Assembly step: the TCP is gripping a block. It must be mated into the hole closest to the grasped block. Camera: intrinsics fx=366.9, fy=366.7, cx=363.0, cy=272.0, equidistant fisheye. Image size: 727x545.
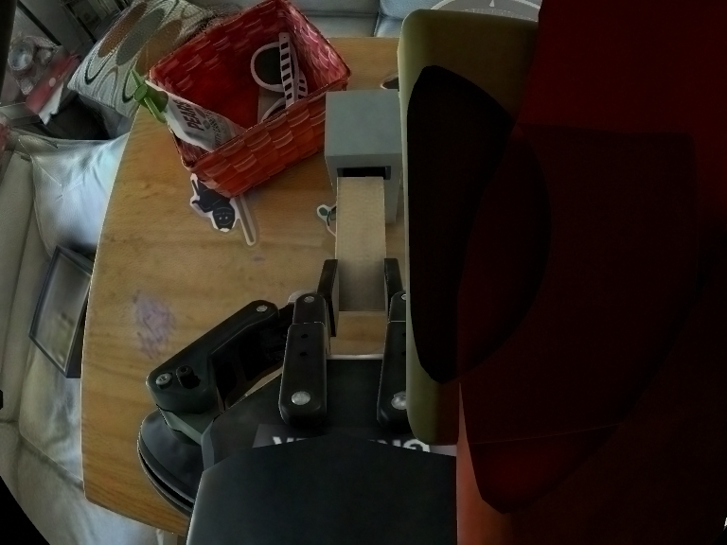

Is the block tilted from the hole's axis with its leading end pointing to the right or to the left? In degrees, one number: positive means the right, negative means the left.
+1
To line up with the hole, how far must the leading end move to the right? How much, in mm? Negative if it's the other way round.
+2.3
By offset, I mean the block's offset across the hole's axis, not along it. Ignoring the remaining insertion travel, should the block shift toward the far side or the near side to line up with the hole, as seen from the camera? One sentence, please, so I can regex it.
It should shift toward the far side.
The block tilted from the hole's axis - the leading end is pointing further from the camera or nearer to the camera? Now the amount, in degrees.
further, 4°
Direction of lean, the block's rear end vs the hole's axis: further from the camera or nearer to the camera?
nearer
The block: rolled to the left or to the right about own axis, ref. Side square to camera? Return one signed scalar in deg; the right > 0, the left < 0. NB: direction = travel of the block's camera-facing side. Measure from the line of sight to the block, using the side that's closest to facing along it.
-1
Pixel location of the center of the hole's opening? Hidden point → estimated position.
(364, 173)
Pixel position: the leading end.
(360, 182)
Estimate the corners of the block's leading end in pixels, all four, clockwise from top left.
(337, 176), (383, 176), (382, 188), (338, 189)
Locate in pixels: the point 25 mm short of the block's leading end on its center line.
(360, 222)
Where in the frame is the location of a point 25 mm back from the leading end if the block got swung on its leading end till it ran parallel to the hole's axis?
(361, 224)
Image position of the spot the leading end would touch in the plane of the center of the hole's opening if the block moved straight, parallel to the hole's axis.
(360, 168)
